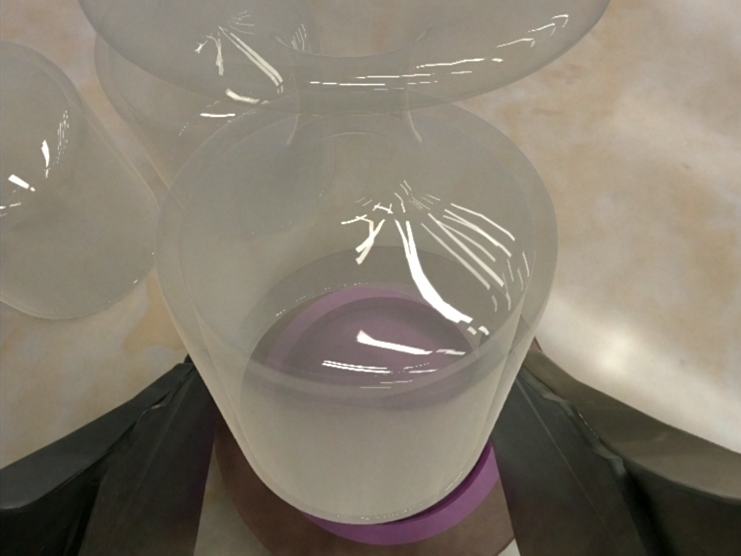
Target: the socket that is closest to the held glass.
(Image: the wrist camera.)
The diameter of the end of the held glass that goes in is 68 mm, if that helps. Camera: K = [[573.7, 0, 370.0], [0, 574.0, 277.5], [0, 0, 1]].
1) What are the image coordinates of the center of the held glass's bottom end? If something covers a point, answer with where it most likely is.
[363, 388]

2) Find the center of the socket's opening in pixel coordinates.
[385, 403]

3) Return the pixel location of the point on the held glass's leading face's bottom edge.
[361, 524]

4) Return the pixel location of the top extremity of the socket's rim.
[384, 296]

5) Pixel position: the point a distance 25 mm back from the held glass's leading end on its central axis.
[361, 341]

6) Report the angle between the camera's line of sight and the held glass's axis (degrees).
25.0

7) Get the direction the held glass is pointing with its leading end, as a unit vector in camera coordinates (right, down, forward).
[0.00, 0.59, 0.81]

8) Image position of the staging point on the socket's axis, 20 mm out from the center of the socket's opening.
[386, 393]

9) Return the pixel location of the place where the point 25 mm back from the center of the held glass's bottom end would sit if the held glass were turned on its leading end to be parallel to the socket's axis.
[361, 369]

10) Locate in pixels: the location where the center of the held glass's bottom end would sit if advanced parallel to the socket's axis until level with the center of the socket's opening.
[363, 402]

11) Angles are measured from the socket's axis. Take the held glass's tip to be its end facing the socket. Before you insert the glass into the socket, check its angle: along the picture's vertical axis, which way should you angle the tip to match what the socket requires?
Up

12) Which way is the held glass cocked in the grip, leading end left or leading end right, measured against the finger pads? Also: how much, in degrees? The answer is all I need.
1.3 degrees left

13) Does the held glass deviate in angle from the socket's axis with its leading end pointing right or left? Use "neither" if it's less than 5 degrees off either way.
neither

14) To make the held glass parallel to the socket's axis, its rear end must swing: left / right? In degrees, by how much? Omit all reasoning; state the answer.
0.3 degrees right
